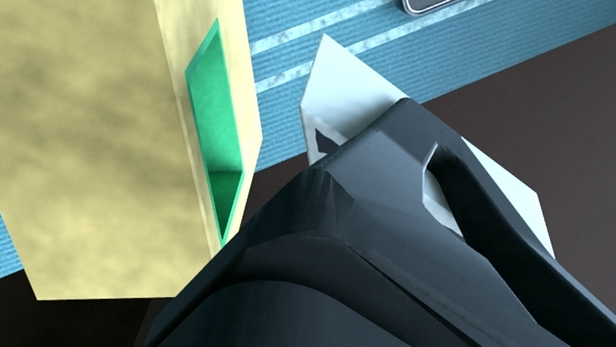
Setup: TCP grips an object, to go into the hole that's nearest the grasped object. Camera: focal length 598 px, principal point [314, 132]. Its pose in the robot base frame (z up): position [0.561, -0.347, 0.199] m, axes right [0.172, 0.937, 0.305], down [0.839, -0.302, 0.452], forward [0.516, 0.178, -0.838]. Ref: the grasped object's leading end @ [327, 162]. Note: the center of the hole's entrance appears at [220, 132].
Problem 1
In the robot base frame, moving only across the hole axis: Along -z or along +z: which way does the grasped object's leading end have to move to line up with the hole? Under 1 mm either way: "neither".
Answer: -z

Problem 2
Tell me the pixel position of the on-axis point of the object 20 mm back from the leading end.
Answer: [435, 157]

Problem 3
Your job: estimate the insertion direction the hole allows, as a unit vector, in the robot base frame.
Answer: [-0.08, -0.93, -0.36]

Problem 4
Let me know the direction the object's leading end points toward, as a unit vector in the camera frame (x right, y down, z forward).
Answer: [-0.98, 0.05, 0.20]

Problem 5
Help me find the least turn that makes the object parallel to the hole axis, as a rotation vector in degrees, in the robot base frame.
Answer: [-5, 2, -3]

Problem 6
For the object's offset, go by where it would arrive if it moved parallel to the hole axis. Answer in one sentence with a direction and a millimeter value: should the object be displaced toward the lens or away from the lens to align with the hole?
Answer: It should be displaced 27.2 mm away from the lens.

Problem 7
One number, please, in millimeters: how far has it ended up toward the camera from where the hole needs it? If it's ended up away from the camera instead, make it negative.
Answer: +27.2 mm

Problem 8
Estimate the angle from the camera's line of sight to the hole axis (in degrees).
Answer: 76

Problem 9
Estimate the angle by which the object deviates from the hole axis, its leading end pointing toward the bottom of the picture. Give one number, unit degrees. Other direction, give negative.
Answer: 0

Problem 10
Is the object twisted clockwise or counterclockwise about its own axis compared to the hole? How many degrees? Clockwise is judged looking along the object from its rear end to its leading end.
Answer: 2 degrees counterclockwise

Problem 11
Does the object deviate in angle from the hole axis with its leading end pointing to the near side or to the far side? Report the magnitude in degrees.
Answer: 6 degrees to the far side

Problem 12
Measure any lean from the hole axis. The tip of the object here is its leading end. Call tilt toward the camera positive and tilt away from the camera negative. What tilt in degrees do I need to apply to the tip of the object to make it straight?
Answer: +6°

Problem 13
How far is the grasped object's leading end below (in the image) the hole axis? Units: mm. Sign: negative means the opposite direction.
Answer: 7.2

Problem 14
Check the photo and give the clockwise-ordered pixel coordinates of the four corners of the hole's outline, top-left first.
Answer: [218, 28], [242, 170], [222, 241], [188, 80]

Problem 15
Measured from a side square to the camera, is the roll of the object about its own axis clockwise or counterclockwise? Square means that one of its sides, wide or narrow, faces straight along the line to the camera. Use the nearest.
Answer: counterclockwise

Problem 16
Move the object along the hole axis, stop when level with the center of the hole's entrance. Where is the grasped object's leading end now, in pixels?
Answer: [186, 168]

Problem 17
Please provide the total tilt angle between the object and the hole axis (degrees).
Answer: 6
